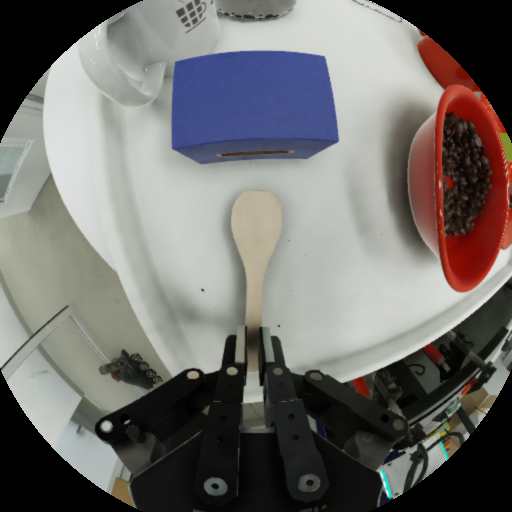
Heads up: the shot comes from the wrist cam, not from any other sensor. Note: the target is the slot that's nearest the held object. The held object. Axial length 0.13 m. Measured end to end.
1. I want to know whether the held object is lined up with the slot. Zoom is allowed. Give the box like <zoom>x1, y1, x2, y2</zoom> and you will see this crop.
<zoom>90, 140, 400, 450</zoom>
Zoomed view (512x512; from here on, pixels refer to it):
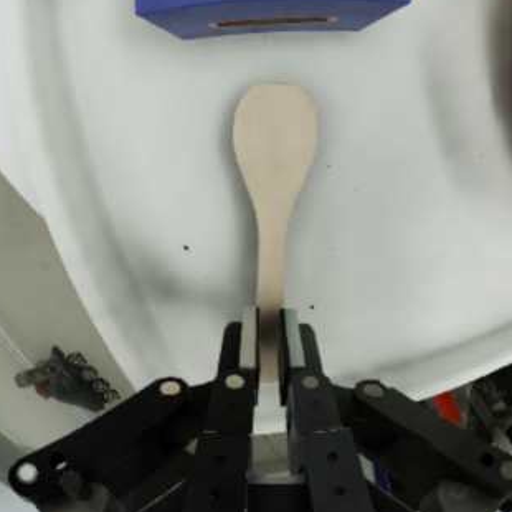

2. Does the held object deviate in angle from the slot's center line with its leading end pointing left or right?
Right

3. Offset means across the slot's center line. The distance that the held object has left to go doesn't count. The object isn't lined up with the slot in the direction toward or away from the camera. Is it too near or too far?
Too far

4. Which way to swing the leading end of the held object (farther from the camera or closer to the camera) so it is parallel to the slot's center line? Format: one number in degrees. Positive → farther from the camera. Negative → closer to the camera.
-8

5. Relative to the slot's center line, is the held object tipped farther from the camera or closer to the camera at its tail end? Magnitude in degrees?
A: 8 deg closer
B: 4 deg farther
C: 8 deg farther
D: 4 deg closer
A

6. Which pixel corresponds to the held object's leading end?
(277, 82)

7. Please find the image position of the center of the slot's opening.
(273, 21)

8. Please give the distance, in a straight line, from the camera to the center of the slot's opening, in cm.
10.5 cm

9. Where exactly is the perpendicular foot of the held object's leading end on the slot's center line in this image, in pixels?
(277, 81)

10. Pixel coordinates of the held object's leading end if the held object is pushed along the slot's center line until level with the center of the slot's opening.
(274, 28)
